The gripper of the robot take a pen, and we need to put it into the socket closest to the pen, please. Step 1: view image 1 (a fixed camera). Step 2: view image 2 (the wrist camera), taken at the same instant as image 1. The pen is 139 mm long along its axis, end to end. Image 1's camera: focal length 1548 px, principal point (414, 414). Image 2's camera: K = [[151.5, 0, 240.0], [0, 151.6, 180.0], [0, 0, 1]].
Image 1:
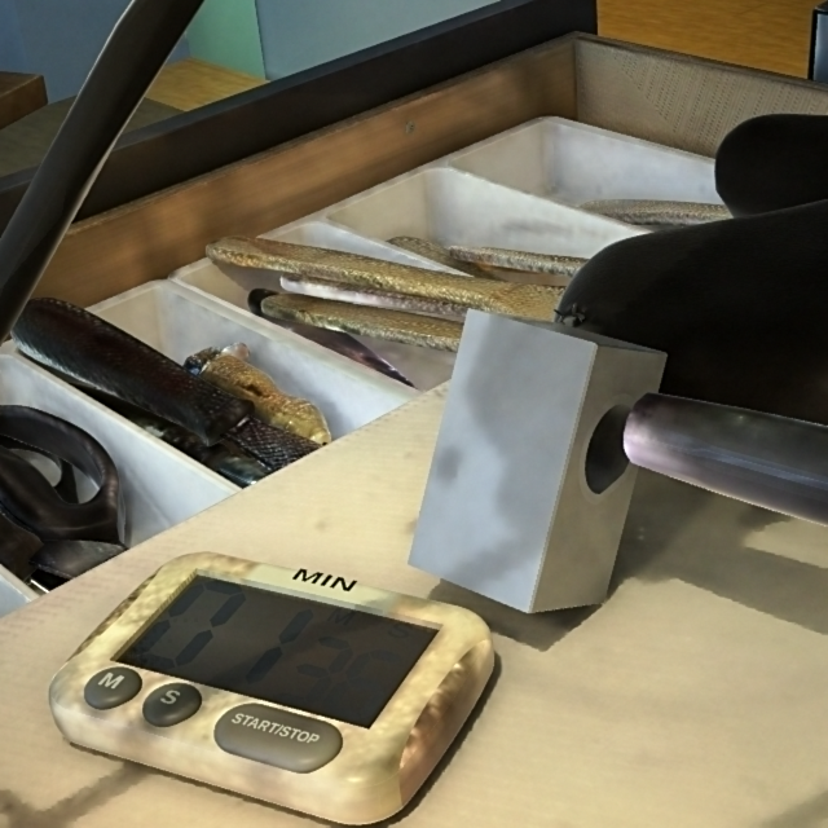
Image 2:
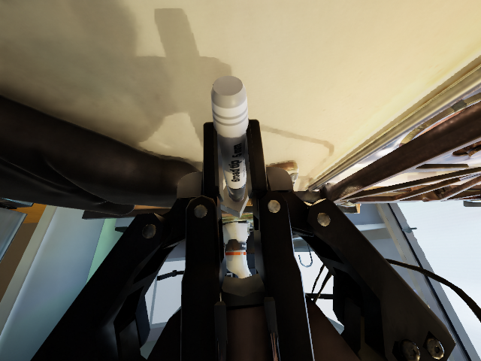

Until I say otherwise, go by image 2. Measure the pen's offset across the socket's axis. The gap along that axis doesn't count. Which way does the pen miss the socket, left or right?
right

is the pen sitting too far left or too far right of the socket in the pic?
too far right

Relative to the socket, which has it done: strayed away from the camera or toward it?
toward

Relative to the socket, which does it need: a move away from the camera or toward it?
away

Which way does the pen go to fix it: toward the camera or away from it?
Away from the camera, 9.5 mm.

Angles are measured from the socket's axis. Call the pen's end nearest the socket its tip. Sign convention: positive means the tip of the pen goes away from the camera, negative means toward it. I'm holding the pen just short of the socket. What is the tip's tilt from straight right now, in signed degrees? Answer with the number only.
2

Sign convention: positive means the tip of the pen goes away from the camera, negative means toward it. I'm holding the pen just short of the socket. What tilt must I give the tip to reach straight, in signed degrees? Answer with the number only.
-2
